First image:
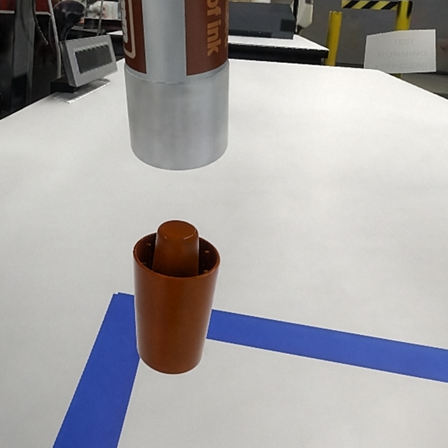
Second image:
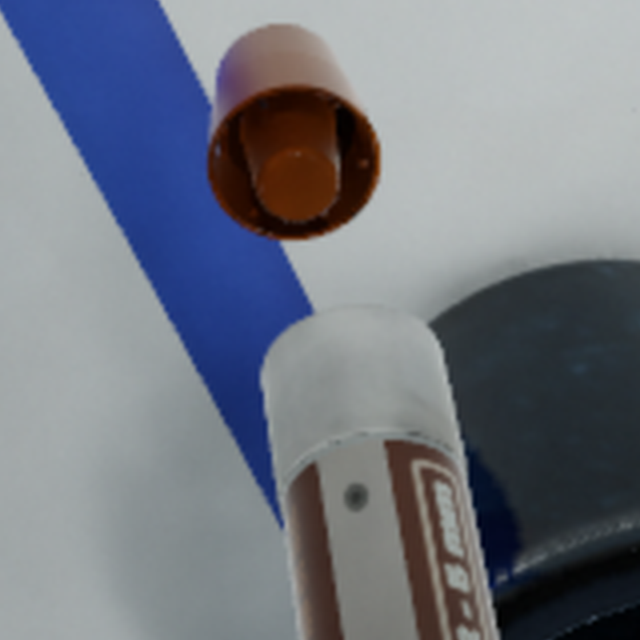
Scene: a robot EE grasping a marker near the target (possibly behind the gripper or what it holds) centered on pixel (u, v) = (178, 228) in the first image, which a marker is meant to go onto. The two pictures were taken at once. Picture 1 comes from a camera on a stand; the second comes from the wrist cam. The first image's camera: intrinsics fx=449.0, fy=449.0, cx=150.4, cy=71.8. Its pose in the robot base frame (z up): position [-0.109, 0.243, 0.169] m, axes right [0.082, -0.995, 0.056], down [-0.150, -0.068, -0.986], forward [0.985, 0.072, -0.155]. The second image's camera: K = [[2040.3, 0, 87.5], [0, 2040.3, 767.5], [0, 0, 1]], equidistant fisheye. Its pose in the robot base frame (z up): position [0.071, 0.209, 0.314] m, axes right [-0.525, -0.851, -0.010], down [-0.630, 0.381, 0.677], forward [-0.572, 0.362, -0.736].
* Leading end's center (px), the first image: [179, 142]
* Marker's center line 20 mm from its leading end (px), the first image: [175, 39]
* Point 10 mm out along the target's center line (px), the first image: [181, 183]
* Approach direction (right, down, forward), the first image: [-0.06, 0.99, 0.15]
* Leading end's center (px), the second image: [351, 366]
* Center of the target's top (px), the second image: [298, 188]
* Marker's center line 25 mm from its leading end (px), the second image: [386, 568]
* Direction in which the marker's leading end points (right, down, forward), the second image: [-0.05, -0.85, 0.53]
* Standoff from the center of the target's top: 21.9 mm
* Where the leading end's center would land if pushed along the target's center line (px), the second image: [332, 260]
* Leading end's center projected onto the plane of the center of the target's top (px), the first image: [171, 252]
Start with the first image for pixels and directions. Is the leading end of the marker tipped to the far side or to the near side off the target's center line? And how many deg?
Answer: Far side, 15°
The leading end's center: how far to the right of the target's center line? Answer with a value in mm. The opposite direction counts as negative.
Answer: -1.0
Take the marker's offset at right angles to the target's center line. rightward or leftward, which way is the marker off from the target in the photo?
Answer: leftward
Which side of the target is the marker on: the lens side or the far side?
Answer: the lens side
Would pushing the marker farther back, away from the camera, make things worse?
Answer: No
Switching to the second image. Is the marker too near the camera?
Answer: No
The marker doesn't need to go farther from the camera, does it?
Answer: No, it doesn't.
